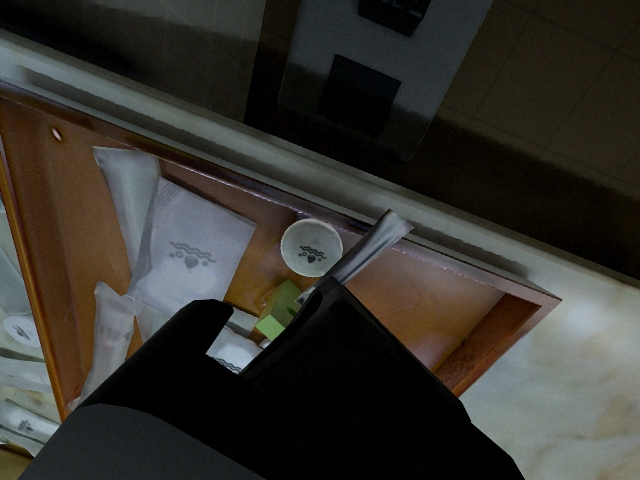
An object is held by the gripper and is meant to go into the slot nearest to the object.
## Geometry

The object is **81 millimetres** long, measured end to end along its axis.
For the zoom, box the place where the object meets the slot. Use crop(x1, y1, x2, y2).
crop(260, 210, 400, 350)
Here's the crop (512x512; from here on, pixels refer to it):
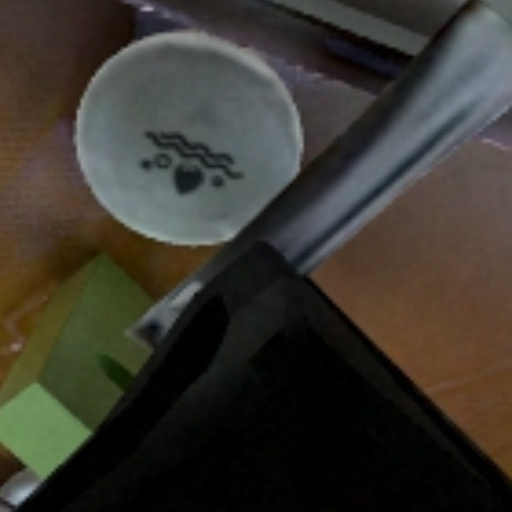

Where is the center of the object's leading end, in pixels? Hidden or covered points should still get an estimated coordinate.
[160, 360]

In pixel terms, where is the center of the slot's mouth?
[125, 379]

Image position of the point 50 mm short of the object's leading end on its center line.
[364, 172]

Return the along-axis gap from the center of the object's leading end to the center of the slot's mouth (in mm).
12 mm

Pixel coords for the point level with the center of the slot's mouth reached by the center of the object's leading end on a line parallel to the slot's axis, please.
[113, 394]

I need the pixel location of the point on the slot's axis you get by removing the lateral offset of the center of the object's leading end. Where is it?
[171, 346]

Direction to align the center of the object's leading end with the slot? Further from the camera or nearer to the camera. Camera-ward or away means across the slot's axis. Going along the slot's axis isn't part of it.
further

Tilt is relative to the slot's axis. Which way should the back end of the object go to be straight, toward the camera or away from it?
Away from the camera, by 2.4°.

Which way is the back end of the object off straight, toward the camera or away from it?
Toward the camera, by 2.4°.

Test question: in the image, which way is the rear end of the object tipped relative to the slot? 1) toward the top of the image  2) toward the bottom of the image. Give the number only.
1
